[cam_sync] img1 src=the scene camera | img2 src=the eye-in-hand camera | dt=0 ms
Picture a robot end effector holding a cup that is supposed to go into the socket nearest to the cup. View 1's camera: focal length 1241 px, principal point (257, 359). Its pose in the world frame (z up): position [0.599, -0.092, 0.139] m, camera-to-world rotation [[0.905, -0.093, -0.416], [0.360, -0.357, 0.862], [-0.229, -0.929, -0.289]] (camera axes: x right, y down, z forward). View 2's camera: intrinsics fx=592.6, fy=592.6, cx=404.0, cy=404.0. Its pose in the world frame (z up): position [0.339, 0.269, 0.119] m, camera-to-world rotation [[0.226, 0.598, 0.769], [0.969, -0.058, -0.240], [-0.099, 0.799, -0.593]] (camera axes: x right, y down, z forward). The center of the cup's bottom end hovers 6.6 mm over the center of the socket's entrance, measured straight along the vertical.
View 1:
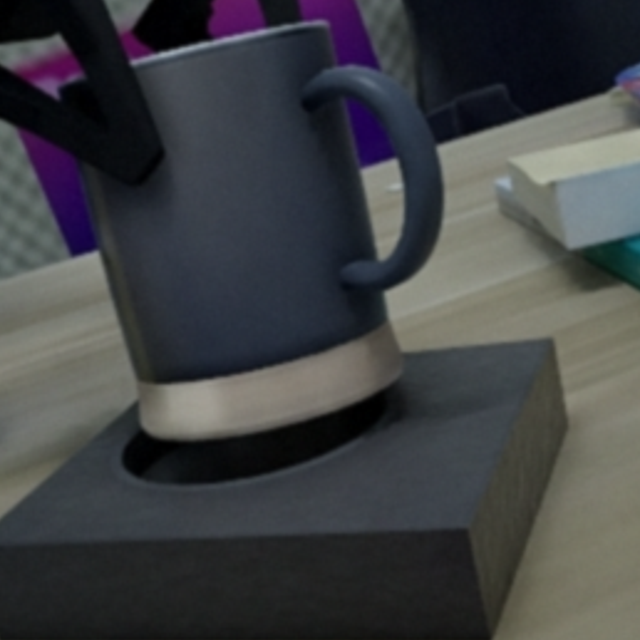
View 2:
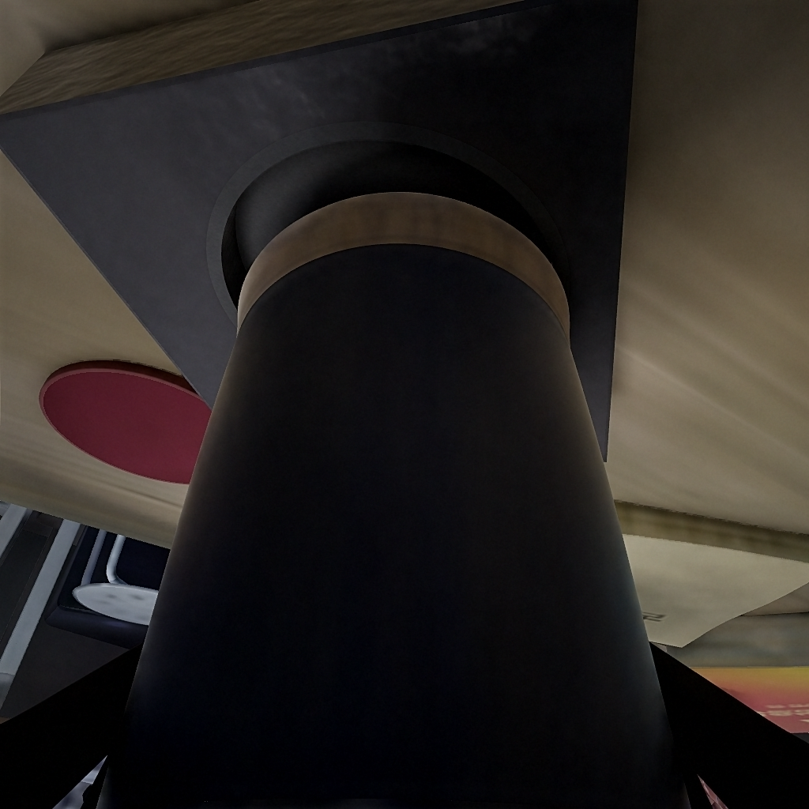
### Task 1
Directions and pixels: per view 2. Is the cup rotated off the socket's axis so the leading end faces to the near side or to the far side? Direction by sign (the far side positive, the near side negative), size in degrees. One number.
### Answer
5

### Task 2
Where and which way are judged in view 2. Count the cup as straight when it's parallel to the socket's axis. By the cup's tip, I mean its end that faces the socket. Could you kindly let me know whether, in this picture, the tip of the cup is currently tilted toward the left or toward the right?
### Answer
The tip is tilted toward the left.

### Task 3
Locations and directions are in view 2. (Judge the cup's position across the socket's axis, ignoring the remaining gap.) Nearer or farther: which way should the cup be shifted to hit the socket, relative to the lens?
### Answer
Nearer

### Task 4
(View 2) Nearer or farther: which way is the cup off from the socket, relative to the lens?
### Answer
Farther
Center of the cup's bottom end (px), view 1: (274, 399)
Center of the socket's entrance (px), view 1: (253, 425)
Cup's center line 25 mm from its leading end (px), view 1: (254, 321)
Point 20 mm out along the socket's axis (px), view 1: (238, 365)
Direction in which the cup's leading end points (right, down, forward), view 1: [0.24, 0.95, 0.18]
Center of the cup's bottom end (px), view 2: (403, 336)
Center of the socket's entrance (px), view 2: (386, 298)
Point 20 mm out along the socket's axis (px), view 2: (376, 358)
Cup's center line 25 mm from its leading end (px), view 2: (402, 411)
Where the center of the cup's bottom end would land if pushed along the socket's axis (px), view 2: (406, 318)
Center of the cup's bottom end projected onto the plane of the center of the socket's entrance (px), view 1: (279, 419)

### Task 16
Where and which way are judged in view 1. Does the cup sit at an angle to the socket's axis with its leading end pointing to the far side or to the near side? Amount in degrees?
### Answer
Near side, 6 degrees

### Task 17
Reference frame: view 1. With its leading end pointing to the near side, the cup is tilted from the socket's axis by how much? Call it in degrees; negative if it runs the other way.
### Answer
6
